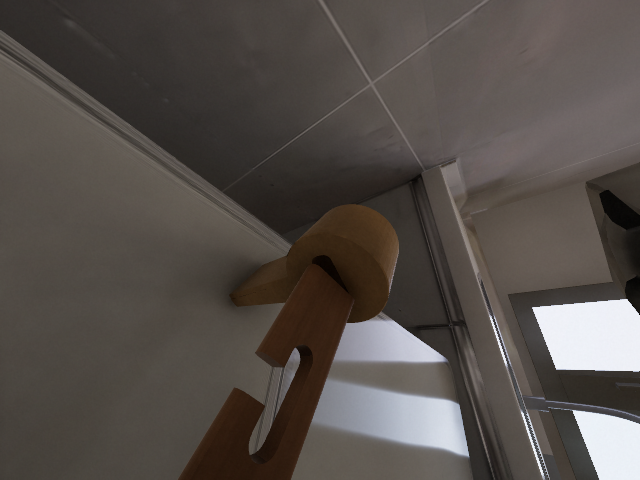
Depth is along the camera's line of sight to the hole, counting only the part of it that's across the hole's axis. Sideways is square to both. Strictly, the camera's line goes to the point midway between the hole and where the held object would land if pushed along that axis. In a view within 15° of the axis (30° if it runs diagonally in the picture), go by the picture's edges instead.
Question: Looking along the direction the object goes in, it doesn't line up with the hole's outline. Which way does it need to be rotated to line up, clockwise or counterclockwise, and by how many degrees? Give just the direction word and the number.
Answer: clockwise 14
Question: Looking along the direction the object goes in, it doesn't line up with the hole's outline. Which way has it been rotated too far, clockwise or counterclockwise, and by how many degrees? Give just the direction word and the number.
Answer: counterclockwise 14
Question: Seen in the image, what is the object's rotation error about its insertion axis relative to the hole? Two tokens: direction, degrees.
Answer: anticlockwise 14
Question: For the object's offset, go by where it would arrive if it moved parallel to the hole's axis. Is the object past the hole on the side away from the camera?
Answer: No
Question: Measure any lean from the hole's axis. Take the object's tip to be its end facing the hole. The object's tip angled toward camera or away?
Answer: toward
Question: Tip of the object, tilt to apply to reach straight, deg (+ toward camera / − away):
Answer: -11°
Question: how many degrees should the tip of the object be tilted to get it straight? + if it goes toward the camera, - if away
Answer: -11°
